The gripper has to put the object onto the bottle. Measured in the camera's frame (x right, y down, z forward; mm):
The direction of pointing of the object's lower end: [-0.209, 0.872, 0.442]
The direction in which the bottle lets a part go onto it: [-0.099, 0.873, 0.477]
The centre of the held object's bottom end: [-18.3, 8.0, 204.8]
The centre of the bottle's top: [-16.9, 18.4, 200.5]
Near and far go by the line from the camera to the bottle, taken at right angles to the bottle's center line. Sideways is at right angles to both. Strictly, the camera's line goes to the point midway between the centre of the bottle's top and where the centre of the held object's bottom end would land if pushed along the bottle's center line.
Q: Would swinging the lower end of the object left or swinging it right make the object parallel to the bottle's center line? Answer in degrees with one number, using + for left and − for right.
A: -6

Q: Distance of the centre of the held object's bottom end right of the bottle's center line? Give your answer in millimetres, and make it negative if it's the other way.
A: -2

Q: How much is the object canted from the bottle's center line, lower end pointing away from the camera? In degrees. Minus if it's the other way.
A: -2

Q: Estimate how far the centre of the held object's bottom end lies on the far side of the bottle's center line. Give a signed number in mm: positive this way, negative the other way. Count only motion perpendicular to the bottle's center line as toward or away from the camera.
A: 9
